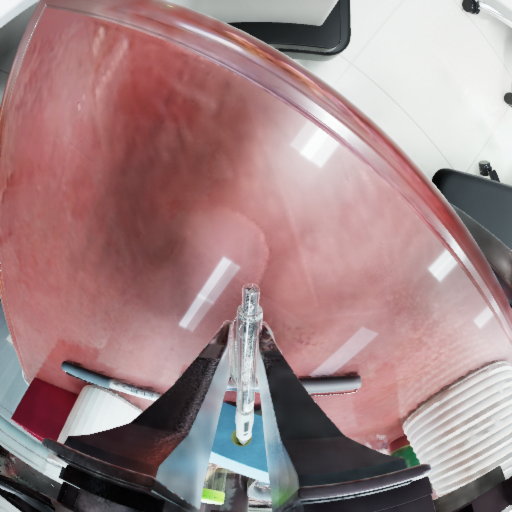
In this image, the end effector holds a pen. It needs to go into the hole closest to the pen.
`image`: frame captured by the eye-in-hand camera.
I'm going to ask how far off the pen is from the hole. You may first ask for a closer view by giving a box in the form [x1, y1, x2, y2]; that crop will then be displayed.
[200, 400, 300, 500]
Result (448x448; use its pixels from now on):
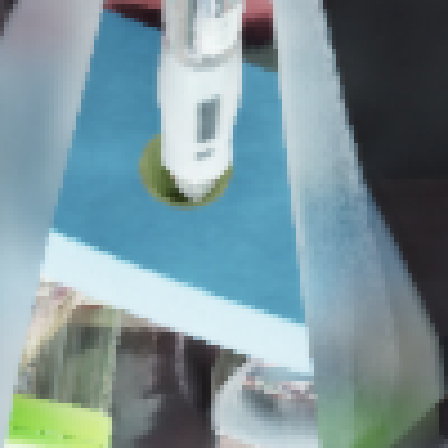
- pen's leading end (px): (194, 192)
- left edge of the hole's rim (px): (146, 163)

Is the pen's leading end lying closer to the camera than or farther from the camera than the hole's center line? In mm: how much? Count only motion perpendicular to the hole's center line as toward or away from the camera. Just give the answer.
closer, 7 mm
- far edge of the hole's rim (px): (188, 133)
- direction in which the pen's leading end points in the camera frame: [-0.05, 0.90, 0.44]

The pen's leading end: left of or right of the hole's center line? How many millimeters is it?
right, 2 mm

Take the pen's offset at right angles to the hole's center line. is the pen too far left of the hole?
no
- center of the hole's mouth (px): (185, 167)
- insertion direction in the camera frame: [-0.07, 0.86, 0.51]

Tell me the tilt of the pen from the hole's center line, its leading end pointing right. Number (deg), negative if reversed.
+1

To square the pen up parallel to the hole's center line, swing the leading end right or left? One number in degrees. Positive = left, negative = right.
+1
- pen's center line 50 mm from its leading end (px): (199, 63)

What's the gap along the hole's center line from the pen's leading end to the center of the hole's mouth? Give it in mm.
Hard to tell at this size: roughly 0 to 21 mm. A closer look would settle it.
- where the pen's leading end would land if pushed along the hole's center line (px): (193, 203)
